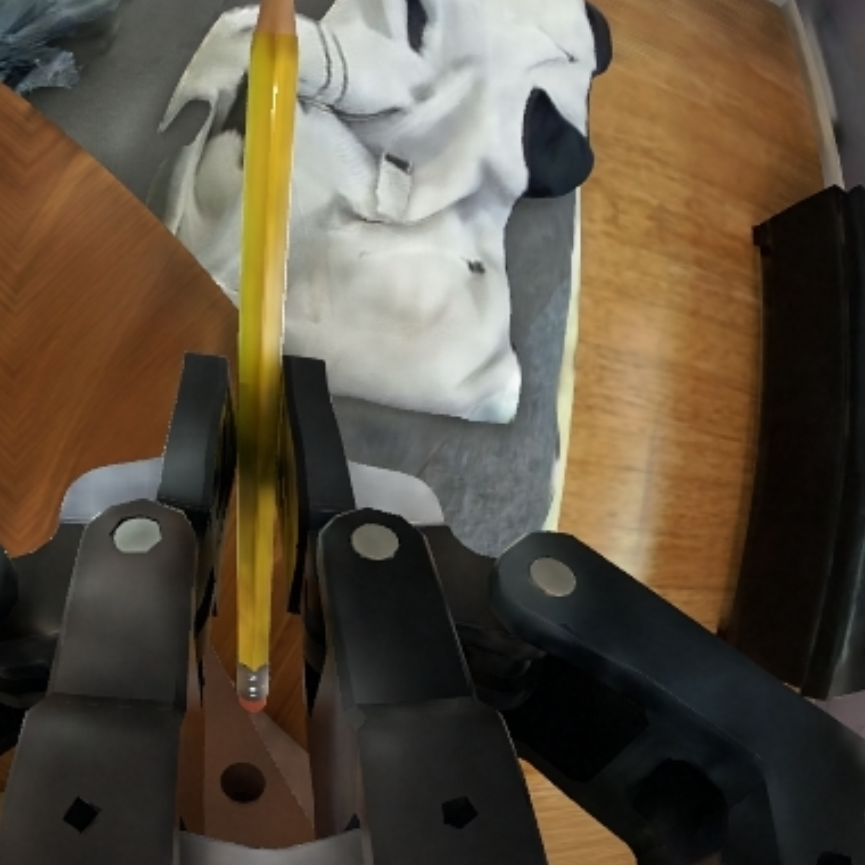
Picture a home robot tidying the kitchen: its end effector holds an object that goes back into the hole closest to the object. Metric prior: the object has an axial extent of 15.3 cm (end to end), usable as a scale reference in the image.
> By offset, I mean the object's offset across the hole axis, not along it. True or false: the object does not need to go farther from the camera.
True
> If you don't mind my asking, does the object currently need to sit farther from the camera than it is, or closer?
closer
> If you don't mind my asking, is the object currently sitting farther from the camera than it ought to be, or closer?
farther
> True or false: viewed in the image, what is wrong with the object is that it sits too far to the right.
True
